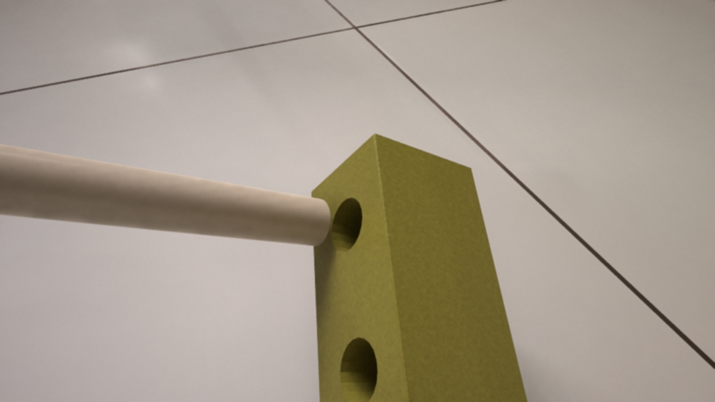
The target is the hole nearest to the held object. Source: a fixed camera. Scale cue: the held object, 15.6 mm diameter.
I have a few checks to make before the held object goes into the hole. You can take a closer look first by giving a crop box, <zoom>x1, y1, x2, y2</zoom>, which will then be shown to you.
<zoom>170, 100, 400, 330</zoom>
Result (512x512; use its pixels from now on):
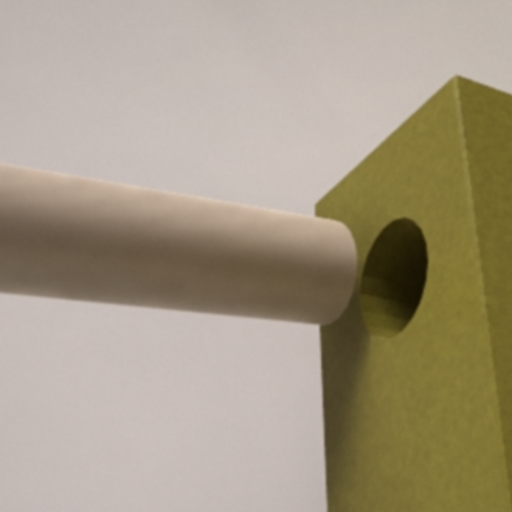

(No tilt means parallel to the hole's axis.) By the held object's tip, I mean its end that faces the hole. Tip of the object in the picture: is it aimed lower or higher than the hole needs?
higher

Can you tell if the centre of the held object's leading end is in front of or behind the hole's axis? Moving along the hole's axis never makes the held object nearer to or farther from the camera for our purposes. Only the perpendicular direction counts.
behind

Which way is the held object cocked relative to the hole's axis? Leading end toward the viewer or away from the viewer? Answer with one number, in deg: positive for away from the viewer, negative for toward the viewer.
+4.3

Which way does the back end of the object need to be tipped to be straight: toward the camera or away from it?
The back end needs to be tipped away from the camera.

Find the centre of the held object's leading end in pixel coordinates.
[327, 272]

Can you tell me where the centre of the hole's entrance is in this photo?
[392, 278]

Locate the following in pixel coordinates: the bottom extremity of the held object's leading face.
[319, 324]

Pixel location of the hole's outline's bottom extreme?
[378, 339]

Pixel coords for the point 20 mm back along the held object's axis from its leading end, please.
[204, 256]

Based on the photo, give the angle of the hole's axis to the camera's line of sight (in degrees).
58.9

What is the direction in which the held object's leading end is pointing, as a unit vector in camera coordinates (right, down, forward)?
[0.79, 0.14, 0.59]

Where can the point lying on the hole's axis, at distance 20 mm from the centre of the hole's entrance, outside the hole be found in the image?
[265, 249]

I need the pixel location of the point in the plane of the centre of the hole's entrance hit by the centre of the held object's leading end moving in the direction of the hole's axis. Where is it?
[353, 278]
